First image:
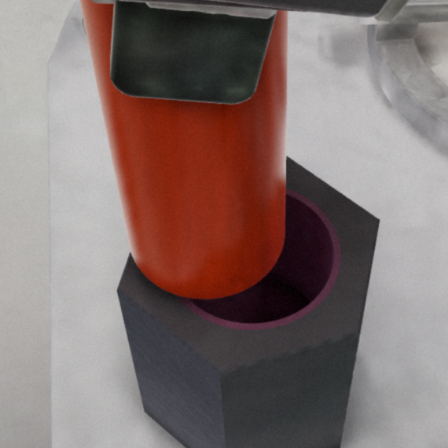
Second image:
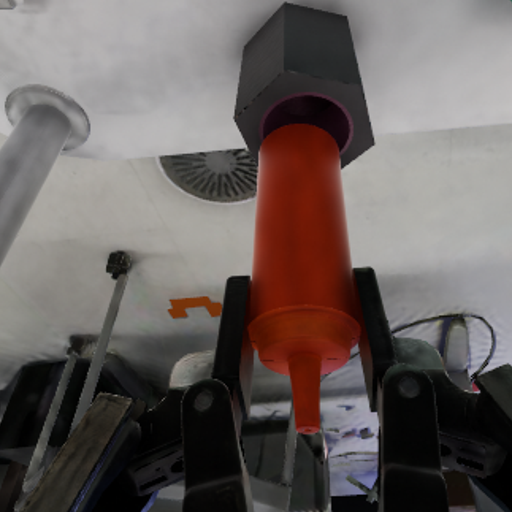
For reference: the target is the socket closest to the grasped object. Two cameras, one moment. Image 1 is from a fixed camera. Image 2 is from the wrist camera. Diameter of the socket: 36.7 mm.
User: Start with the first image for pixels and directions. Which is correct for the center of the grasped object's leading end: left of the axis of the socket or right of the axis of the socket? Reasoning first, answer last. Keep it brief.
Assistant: Leading end at (207, 234), socket at (251, 252)
Gap along the axis ≈ 2.7 mm
Pushed straight in, it lands at (207, 241)
Its miss has a component of 43.5 px left
Scale that way ≈ 4.45 px/mm
Offset = 43.5 / 4.45 = 9.8 mm
So: left
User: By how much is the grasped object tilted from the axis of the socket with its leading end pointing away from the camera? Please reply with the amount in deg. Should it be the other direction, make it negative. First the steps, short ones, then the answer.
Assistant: If it were straight, the grasped object would be seen about 36° from end-on
It's seen about 36° from end-on
Its rear end leans 36 - 36 = 0°
So: 0
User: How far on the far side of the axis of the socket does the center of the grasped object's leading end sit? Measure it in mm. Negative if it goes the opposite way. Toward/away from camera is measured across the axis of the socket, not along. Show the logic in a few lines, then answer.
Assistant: The first image: leading end at (207, 234), socket at (251, 252)
The second image: leading end at (299, 154), socket at (306, 132)
Let g be the gap along the axis, d the offset away from the first image's camera, and s the offset to the right in the first image
s ≈ -9.8 mm
In the first image it looks 4.0 mm out along the axis: 0.56 g + 0.82 d + 0.03 s = 4.0
In the second image it looks -3.6 mm across the axis (right is positive): -1.0 d + 0.02 s = -3.6
Solving: g = 2.7 mm, d = 3.4 mm
So: 3.4
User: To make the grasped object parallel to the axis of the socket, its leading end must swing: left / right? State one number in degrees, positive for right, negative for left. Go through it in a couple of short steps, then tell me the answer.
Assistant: Leading end at (207, 234)
30 mm back along its center line: (199, 147)
If it were straight, that would be at (200, 147)
The difference has a component of 1.4 px left
At about 5.07 px/mm, that's 1.4 / 5.07 = 0.3 mm
Its rear end leans asin(0.3 / 30) = 1° that way, so its leading end points right
So: -1
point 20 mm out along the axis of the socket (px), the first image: (251, 198)
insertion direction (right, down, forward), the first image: [-0.02, 0.56, 0.83]
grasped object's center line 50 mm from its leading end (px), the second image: (301, 246)
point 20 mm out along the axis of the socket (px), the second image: (307, 164)
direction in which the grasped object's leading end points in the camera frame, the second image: [-0.01, -0.71, 0.70]
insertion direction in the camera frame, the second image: [-0.01, -0.71, 0.71]
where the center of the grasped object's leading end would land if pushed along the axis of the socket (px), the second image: (298, 150)
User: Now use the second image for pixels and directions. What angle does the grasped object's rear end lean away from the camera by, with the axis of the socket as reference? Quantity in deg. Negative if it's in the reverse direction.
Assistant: 1
